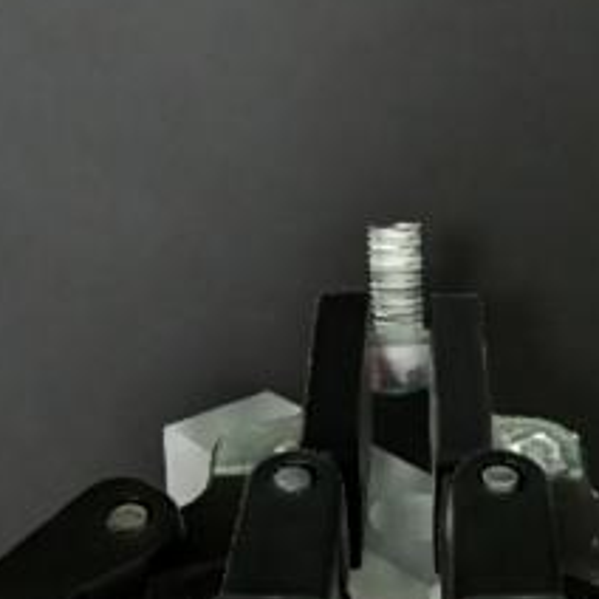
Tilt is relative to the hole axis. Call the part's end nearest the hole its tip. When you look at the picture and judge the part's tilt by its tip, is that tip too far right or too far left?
The tip is too far right.

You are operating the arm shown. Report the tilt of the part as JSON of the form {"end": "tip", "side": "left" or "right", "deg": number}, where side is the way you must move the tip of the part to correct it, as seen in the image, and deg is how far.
{"end": "tip", "side": "left", "deg": 4}

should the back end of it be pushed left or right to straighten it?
right

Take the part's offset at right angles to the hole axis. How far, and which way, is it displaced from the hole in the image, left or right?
3 mm left

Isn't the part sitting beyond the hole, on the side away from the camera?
Yes

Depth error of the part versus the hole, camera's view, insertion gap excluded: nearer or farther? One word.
farther

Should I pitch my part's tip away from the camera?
Yes.

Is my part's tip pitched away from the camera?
No.
